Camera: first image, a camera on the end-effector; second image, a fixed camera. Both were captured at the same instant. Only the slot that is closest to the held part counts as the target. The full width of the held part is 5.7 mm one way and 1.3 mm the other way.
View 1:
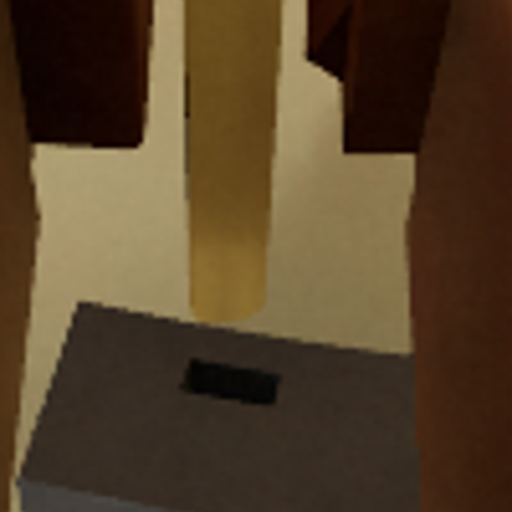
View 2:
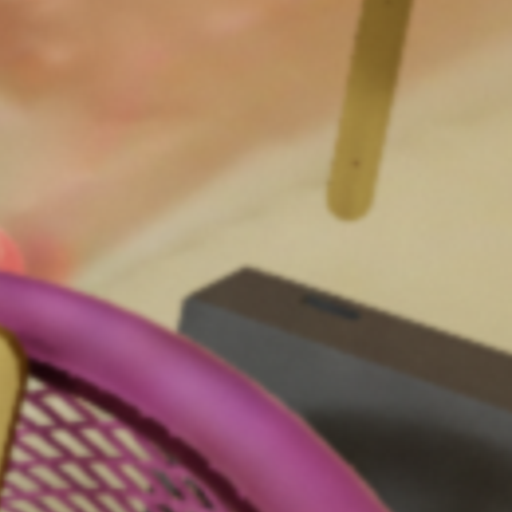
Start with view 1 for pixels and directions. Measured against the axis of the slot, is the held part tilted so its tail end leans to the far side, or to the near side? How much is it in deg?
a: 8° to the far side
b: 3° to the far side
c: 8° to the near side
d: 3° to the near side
c

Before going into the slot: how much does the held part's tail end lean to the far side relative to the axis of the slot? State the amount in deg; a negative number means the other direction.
-8

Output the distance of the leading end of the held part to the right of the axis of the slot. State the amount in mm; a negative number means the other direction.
-0.6

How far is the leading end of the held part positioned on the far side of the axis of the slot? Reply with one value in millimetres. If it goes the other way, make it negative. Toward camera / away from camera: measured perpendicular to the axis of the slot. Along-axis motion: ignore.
0.2

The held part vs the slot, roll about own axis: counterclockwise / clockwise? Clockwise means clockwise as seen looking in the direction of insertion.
Counterclockwise

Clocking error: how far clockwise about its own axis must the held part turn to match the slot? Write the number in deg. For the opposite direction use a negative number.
21

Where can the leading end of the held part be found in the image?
(226, 315)

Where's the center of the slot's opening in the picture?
(231, 383)

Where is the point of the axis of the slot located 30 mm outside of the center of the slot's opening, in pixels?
(238, 201)

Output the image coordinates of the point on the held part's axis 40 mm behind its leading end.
(231, 78)

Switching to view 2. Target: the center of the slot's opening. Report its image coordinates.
(330, 307)

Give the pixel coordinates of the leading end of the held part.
(345, 219)

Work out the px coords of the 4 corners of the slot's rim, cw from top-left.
(297, 301), (306, 295), (363, 314), (354, 320)

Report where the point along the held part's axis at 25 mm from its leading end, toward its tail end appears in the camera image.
(381, 32)

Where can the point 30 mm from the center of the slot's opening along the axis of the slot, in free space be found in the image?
(378, 86)

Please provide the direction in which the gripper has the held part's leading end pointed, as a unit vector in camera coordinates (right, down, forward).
[-0.09, 0.94, 0.33]

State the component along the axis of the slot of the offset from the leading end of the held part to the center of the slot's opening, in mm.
12.2 mm

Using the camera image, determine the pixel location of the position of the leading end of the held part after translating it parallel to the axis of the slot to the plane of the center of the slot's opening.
(326, 306)

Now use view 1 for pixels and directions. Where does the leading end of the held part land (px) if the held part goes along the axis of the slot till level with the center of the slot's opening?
(224, 381)
